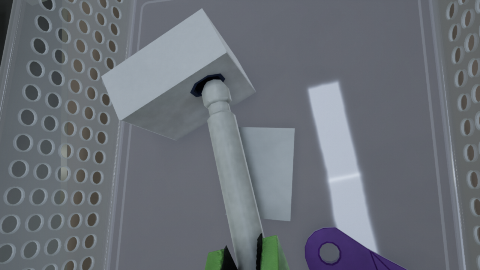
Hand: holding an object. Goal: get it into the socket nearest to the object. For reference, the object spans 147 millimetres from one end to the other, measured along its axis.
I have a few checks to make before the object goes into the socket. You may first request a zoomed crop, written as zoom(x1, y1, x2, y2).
zoom(140, 50, 270, 180)
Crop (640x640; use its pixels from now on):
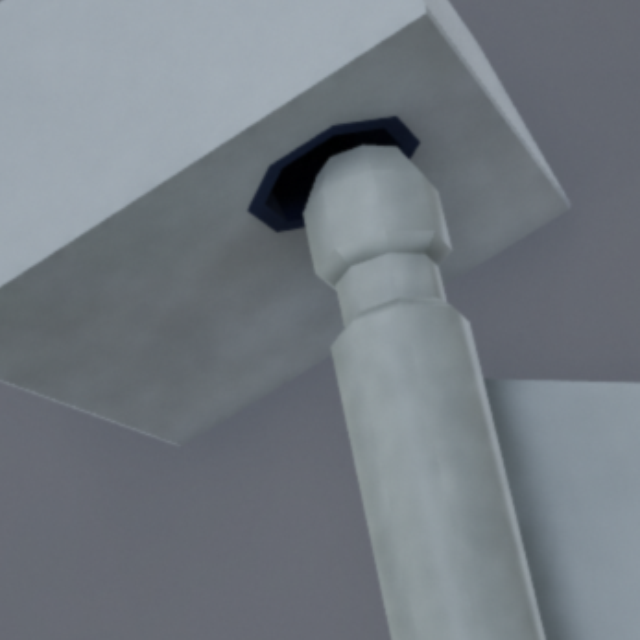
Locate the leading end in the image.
[362, 165]
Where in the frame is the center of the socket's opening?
[335, 176]
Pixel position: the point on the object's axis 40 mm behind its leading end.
[452, 566]
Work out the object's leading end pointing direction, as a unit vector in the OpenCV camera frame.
[-0.22, -0.92, 0.31]
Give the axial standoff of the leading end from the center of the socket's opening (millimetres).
1.8 mm
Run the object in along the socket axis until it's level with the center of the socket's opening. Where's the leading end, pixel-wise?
[354, 150]
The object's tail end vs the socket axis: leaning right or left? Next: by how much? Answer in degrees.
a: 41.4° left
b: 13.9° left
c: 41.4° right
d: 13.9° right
b
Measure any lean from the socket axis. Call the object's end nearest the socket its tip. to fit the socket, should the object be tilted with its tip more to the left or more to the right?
left
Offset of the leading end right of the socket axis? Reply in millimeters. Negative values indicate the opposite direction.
2.8
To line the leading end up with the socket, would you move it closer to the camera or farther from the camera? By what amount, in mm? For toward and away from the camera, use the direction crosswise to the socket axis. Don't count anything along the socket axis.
Farther, 2.7 mm
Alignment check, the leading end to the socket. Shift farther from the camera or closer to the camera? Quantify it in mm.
Farther, 2.7 mm
